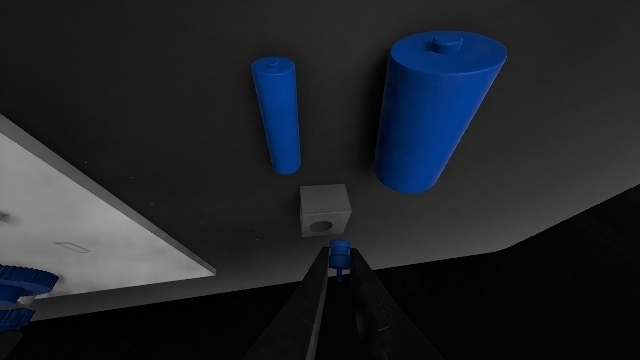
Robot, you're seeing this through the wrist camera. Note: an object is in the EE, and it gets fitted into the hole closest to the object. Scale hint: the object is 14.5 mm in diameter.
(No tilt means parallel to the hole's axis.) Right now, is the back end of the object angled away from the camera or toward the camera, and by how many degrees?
Away from the camera, 7 degrees

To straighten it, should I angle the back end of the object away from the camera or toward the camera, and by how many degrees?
Toward the camera, 7 degrees

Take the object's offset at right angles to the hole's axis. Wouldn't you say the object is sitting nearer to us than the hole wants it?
Yes

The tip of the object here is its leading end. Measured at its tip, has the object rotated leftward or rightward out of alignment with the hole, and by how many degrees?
Rightward, 12°

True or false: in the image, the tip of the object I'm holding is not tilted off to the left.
True

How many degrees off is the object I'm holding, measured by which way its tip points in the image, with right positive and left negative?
12°

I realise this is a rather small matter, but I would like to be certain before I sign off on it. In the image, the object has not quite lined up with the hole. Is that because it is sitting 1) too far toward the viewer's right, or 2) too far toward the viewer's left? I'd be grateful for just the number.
1
